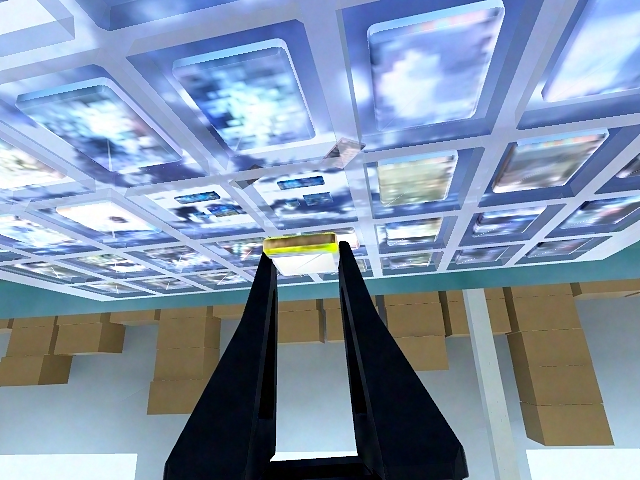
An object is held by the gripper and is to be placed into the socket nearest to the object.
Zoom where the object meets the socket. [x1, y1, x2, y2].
[150, 100, 400, 350]
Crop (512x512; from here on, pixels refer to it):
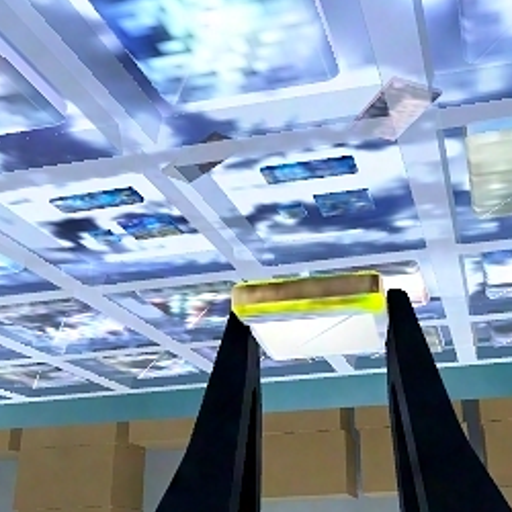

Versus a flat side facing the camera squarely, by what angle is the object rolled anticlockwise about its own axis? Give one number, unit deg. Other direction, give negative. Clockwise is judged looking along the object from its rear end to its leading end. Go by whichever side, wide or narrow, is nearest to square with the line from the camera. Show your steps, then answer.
Across its leading end, its midline runs from [252, 312] to [387, 300]
Square to the camera, that would run from [250, 309] to [387, 304]
So it's rolled about 8° anticlockwise
Answer: +8

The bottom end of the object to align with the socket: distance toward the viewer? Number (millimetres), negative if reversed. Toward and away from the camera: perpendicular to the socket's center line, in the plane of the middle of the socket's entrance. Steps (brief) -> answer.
Leading end at [319, 306], socket at [317, 212]
Gap along the axis ≈ 15.8 mm
Pushed straight in, it lands at [317, 231]
Its miss has a component of 18.5 px away from the viewer
Scale that way ≈ 2.2 px/mm
Offset = 18.5 / 2.2 = 8.4 mm
Answer: +8.4

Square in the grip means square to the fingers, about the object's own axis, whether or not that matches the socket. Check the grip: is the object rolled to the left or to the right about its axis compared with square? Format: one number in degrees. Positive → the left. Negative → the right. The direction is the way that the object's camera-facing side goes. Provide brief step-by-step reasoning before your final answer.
Across its leading end, its midline runs from [252, 312] to [387, 300]
Square in the fingers, that would run from [250, 309] to [387, 303]
So it's rolled about 7° to the left
Answer: +7

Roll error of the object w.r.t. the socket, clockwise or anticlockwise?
Clockwise

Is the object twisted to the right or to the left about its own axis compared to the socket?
Right

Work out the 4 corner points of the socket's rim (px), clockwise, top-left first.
[174, 166], [396, 135], [427, 248], [262, 267]

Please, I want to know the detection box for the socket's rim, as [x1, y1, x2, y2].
[174, 135, 427, 267]

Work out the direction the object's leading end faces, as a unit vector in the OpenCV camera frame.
[-0.05, -0.93, 0.37]

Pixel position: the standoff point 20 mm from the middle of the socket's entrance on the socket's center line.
[320, 314]

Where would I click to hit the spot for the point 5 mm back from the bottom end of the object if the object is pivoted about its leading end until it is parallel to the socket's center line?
[319, 332]

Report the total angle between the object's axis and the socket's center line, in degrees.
2°
